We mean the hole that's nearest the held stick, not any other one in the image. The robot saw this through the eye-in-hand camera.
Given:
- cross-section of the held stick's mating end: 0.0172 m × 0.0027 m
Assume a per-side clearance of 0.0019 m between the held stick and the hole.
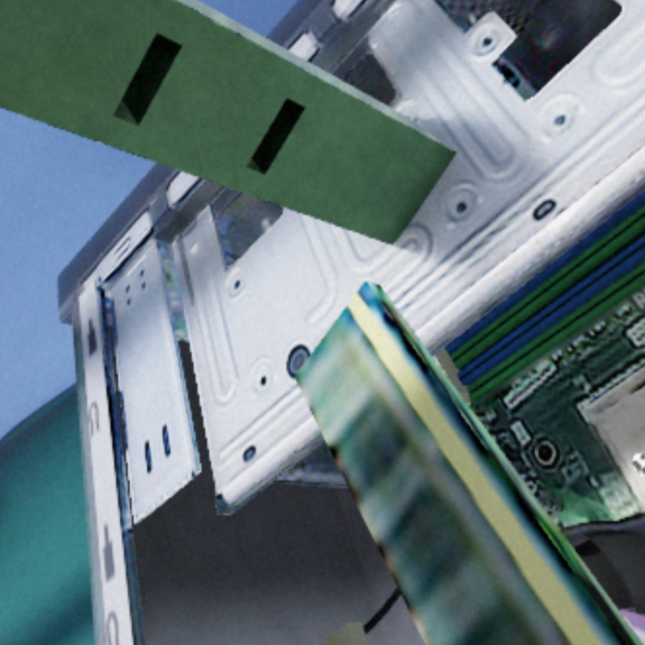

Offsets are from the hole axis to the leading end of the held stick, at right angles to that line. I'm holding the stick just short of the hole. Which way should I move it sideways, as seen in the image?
Left.
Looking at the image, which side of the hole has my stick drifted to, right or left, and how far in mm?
Right, 1.8 mm
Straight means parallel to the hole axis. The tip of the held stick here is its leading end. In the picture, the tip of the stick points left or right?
right
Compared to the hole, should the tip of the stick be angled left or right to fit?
Left.
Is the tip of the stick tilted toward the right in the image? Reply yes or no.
yes
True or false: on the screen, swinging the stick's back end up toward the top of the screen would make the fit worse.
False
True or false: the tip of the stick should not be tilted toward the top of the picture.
True
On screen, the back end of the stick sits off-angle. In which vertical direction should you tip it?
Up
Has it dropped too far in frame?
Yes
